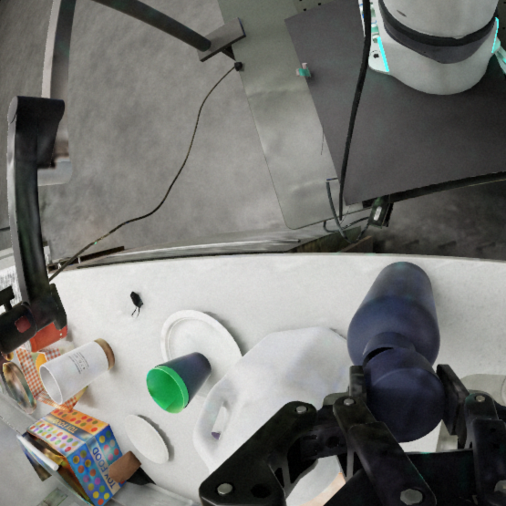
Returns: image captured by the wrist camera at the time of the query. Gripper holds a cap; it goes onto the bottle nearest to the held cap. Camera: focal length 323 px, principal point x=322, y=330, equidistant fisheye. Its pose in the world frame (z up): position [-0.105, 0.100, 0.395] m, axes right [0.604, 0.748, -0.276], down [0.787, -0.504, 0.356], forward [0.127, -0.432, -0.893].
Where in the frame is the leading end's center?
x=396, y=383
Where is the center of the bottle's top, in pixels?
x=387, y=370
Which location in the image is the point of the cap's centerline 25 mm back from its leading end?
x=404, y=406
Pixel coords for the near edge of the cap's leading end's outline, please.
x=402, y=347
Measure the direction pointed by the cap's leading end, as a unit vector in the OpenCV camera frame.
[0.06, -0.29, 0.96]
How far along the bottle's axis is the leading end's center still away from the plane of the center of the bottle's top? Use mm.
25 mm
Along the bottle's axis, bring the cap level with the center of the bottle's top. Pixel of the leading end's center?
x=399, y=363
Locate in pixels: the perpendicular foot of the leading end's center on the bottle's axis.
x=382, y=391
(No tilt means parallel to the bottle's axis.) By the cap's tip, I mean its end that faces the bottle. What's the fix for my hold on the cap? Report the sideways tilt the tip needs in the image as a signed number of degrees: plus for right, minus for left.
12°
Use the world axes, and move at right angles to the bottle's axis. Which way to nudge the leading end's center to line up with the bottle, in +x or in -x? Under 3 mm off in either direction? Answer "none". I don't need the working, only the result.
none
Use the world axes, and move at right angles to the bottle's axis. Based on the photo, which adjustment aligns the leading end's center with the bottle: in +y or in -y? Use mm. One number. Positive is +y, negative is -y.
-10
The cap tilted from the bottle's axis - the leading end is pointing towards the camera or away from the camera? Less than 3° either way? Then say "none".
away
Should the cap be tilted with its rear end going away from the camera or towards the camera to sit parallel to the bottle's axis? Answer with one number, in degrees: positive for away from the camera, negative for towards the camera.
6
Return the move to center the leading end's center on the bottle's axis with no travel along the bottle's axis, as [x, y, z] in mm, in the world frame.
[0.0, -9.7, 0.0]
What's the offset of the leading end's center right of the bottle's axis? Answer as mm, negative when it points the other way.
7
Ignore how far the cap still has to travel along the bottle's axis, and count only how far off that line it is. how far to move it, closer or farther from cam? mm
farther, 7 mm
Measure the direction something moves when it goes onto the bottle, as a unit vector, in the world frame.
[0.00, 0.00, -1.00]
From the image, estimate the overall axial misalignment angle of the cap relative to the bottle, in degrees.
14°
